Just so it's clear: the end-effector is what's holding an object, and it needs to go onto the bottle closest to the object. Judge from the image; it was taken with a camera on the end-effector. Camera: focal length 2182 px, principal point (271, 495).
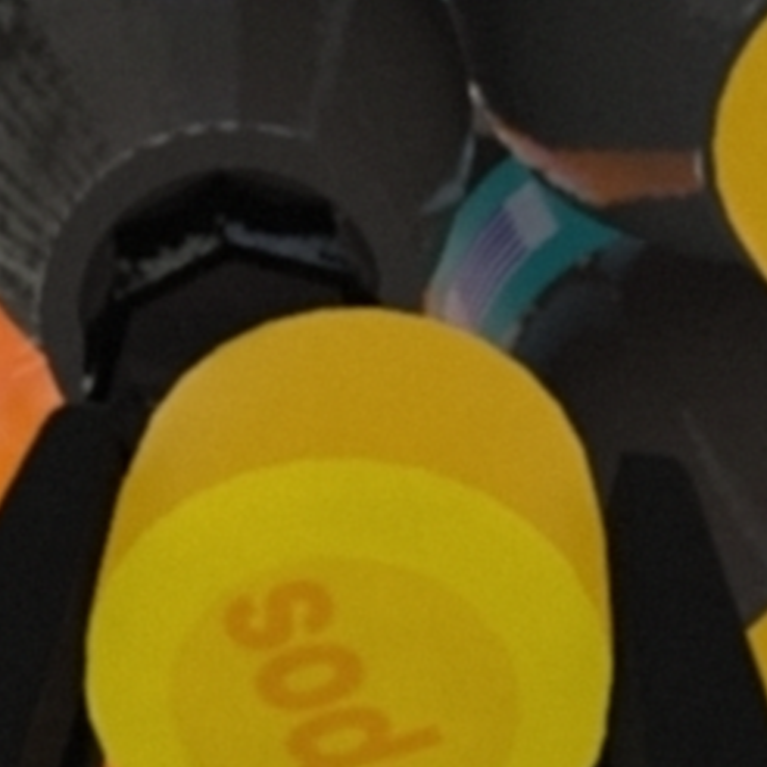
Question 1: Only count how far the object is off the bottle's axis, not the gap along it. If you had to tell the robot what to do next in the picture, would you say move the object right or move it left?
I'd say move it left.

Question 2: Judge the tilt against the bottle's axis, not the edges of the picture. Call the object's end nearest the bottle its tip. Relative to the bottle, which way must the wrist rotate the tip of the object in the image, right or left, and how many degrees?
Left, 9 degrees

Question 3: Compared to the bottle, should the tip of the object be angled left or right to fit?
Left.

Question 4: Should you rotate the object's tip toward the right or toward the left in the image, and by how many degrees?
Toward the left, 9°

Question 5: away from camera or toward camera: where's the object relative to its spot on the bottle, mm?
toward camera, 3 mm

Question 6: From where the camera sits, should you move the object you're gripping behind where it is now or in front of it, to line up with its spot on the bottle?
Behind
